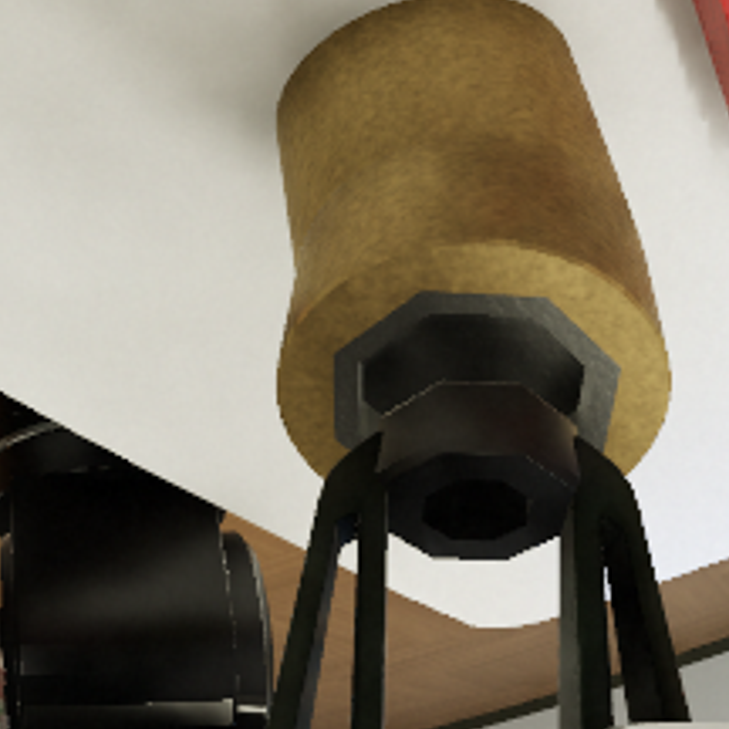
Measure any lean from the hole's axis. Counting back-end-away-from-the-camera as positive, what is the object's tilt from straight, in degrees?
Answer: 7 degrees
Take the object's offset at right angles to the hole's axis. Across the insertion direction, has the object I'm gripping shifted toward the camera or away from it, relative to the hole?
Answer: It has shifted away from the camera.
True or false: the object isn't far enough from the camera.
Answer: False
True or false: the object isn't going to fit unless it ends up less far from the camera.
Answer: True
